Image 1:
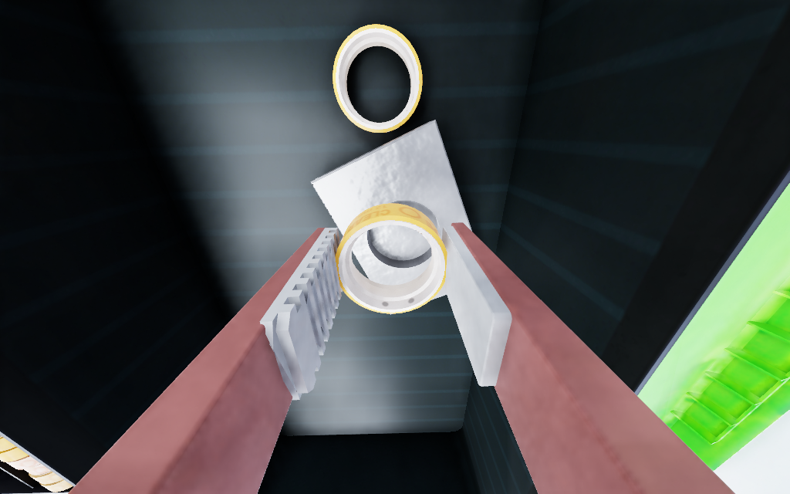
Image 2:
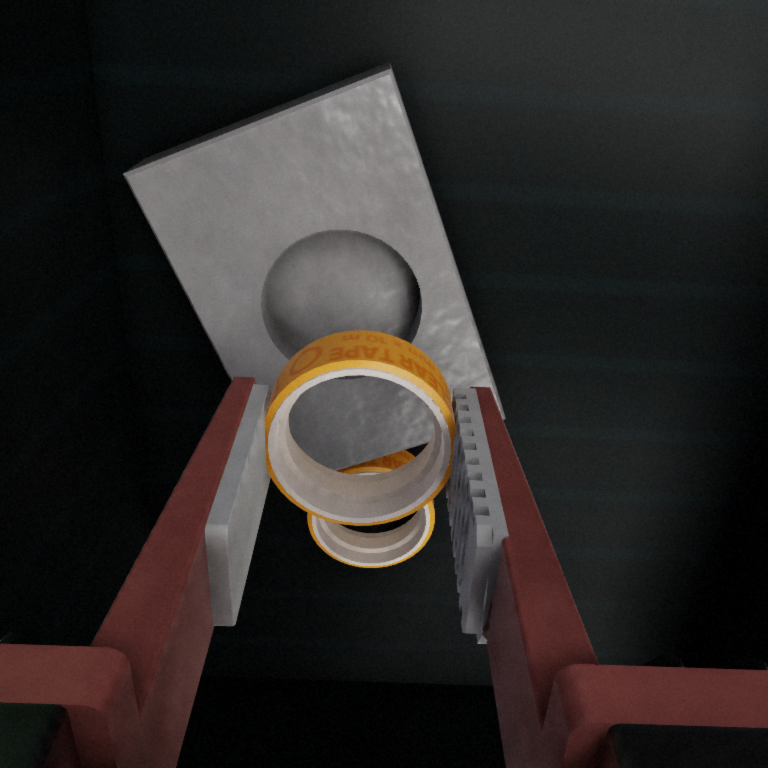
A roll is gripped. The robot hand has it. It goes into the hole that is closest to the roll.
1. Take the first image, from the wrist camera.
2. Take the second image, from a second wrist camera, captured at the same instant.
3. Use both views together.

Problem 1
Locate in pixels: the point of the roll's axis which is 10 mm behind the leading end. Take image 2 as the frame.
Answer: [360, 439]

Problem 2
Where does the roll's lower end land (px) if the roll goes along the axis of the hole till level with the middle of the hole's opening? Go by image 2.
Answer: [364, 343]

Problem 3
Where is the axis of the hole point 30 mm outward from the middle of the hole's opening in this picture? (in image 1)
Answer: [407, 269]

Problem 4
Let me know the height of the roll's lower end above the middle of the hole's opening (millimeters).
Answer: 30.7

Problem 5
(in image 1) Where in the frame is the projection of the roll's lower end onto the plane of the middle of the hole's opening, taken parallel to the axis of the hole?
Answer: [391, 220]

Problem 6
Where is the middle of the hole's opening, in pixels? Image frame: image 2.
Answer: [341, 308]

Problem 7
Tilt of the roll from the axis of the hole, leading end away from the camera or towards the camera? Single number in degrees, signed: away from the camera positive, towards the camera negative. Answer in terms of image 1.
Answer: 0

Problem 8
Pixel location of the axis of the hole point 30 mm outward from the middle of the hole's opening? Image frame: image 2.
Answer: [333, 369]

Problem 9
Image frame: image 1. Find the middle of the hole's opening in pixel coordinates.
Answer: [403, 236]

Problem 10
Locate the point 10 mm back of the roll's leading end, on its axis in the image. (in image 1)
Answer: [391, 265]

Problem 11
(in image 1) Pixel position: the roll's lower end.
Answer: [391, 250]

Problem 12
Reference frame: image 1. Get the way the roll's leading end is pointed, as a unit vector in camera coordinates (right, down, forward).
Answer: [-0.02, -0.44, 0.90]

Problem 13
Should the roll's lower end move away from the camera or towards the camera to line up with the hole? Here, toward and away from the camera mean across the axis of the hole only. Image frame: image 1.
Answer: away

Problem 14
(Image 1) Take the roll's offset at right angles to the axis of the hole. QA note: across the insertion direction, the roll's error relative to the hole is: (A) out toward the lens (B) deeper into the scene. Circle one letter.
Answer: A

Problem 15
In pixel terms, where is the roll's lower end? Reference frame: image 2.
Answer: [361, 411]

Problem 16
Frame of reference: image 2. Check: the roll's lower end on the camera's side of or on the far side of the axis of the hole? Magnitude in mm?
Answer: 8.0 mm to the far side

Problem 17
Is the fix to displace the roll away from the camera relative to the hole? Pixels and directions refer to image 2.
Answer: No
